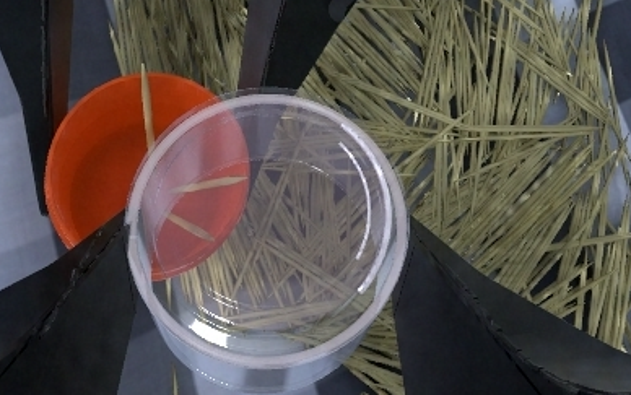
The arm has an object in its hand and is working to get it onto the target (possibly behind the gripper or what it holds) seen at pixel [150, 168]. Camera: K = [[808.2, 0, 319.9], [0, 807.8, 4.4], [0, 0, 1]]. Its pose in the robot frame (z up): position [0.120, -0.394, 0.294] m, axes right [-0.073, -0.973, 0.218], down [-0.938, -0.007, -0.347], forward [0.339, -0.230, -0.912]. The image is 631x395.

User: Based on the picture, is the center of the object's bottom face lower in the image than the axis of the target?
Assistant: Yes
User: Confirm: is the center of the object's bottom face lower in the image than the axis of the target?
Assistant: Yes
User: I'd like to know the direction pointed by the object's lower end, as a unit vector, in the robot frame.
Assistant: [-0.25, -0.12, -0.96]
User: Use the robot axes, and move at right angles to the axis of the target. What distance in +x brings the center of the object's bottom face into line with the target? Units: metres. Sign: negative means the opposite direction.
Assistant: 0.023
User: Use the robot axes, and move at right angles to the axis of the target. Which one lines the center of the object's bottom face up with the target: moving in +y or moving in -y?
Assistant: +y
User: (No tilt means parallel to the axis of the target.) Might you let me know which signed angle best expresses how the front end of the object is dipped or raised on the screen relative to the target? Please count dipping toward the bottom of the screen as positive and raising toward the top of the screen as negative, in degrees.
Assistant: +14°
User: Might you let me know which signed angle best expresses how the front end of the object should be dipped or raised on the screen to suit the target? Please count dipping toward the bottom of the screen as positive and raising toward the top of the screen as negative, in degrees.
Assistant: -14°
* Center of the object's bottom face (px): [265, 265]
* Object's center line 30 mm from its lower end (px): [268, 212]
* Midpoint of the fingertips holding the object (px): [269, 204]
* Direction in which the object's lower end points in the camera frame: [-0.07, 0.57, 0.82]
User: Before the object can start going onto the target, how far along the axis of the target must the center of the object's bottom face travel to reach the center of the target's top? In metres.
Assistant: Hard to tell when looking along the axis: about 0.011 to 0.031 m. A look from the side would help.
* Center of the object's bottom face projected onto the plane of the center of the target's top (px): [255, 268]
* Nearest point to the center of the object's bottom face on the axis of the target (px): [152, 157]
